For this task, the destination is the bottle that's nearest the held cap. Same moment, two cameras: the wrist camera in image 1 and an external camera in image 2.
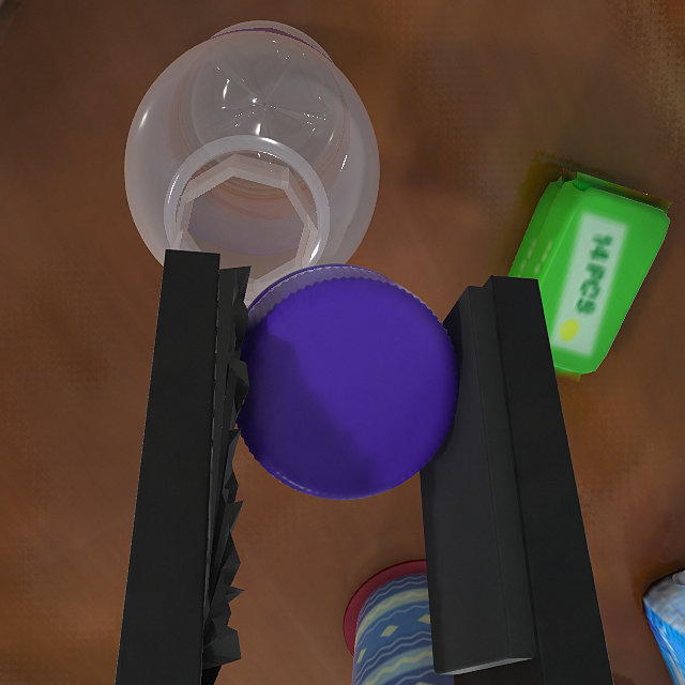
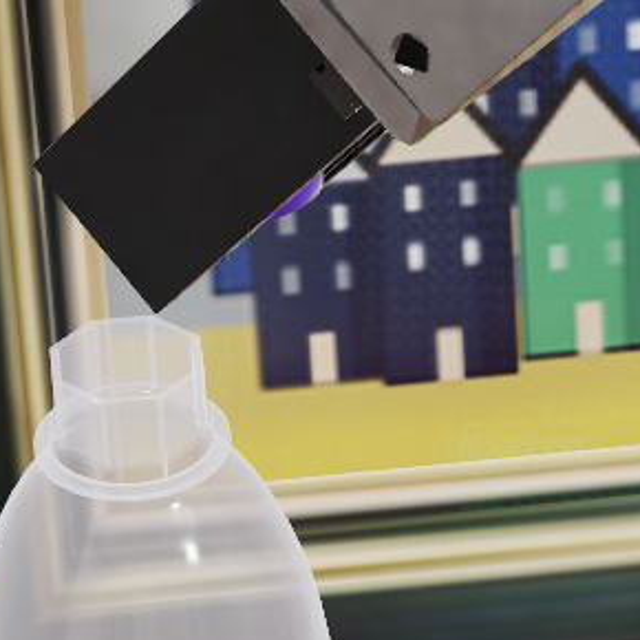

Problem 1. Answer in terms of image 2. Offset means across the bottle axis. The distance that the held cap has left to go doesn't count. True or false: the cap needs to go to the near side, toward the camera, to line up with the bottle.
True

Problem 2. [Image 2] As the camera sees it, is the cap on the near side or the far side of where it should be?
the far side

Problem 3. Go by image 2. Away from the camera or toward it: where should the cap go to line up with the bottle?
Toward it

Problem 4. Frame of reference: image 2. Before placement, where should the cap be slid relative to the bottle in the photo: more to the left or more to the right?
It should be slid more to the left.

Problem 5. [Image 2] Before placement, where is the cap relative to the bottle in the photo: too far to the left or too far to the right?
It's too far to the right.

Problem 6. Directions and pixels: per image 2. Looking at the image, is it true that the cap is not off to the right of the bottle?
No

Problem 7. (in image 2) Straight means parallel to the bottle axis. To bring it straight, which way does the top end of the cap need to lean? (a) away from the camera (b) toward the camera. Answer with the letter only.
b

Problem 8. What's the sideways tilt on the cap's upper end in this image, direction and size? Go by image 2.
Left, 6°

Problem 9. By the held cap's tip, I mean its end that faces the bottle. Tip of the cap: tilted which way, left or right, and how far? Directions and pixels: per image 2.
6° to the right

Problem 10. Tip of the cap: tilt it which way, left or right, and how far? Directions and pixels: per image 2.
6° to the left
